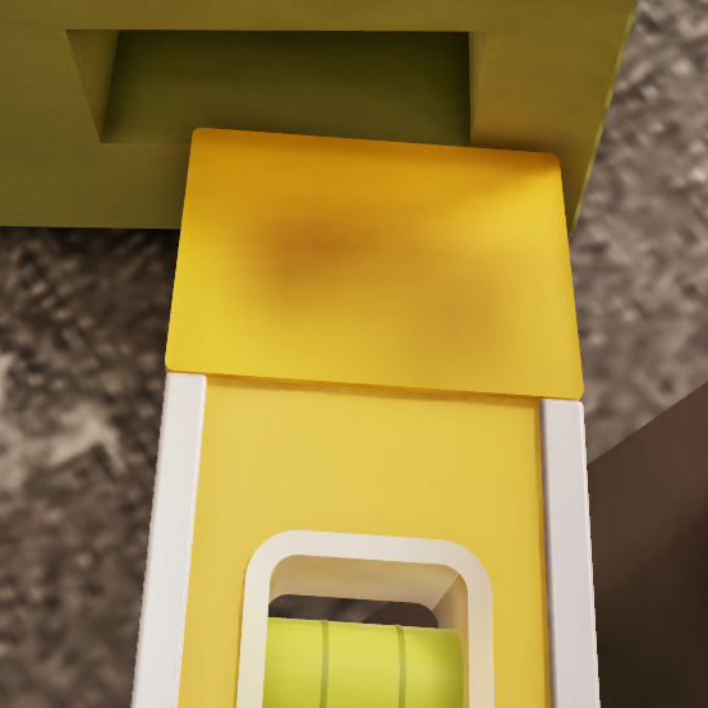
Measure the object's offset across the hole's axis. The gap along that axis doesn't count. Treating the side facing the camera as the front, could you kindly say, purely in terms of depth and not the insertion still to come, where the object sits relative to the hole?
Behind it
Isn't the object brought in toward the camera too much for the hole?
No
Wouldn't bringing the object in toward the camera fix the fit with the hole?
Yes
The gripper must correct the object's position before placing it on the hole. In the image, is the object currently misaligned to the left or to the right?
To the right
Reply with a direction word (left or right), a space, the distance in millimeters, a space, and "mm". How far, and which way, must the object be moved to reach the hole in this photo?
left 10.3 mm
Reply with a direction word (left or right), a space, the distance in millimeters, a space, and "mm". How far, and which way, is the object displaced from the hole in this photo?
right 10.3 mm
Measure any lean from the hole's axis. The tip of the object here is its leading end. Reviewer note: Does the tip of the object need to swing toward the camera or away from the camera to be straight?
The tip needs to swing 3.5° away from the camera.
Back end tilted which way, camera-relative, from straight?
Away from the camera.
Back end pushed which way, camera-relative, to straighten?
Toward the camera.
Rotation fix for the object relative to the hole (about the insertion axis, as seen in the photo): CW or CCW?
CCW
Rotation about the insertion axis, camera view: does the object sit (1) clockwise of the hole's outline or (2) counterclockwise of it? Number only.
1
